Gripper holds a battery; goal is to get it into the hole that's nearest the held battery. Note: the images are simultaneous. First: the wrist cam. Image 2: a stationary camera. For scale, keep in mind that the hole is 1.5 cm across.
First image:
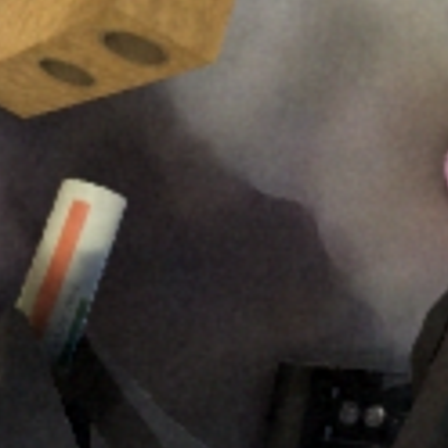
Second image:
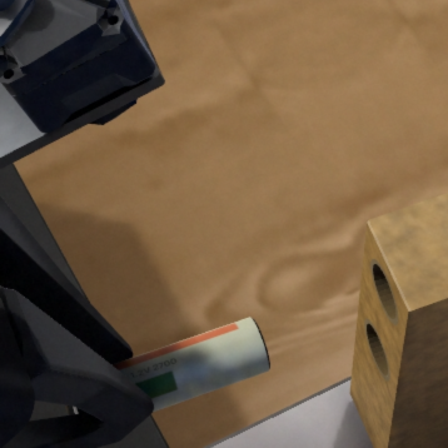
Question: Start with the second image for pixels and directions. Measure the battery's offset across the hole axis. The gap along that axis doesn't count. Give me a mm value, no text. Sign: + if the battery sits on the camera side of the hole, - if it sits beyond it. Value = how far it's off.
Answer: 2.0

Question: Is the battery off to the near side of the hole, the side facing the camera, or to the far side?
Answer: near

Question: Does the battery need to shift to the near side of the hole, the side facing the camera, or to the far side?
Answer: far

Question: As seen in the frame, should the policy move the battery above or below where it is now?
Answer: Above

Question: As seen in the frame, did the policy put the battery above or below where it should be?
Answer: Below
